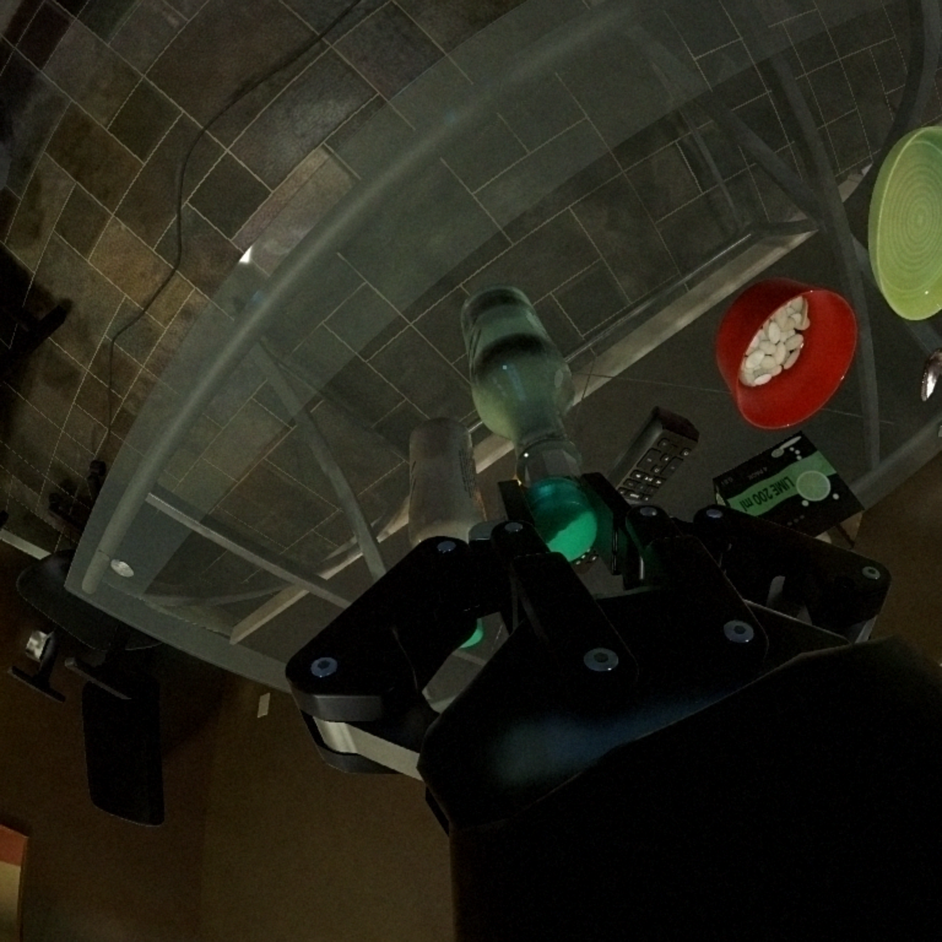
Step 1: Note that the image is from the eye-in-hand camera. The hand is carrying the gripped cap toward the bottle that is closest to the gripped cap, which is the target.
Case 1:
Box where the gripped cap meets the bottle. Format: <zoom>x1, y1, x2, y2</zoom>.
<zoom>500, 450, 630, 580</zoom>
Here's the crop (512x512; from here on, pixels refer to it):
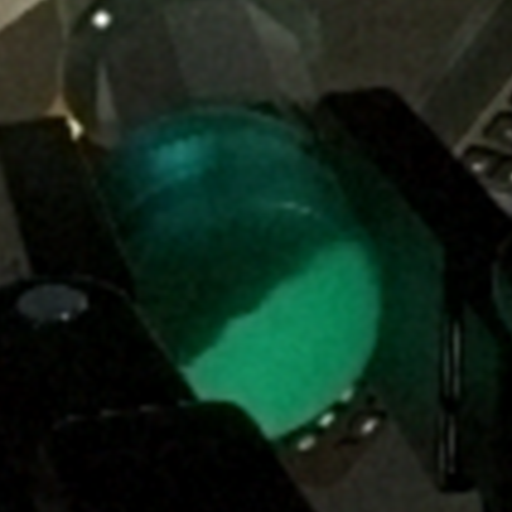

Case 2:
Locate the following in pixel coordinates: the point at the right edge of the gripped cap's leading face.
(336,186)

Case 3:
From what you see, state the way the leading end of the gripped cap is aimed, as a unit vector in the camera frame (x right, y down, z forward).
[-0.05, -0.40, 0.92]

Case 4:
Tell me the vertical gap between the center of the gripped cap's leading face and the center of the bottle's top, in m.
0.007 m

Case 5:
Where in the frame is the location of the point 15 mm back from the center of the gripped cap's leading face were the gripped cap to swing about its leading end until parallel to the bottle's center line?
(240,360)

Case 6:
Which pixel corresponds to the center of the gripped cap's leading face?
(202,233)

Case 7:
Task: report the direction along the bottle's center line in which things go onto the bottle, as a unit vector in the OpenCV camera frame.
[-0.09, -0.67, 0.74]

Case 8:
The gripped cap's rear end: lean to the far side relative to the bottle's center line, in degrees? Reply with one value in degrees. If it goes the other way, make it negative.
-18

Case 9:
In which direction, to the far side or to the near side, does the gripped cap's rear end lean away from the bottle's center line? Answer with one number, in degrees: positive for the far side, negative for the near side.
-18

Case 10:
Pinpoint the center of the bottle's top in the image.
(226,169)

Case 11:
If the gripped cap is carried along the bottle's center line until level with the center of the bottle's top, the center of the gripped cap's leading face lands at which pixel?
(187,183)

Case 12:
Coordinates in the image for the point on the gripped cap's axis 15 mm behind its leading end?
(239,318)

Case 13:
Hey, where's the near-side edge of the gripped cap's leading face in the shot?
(161,113)
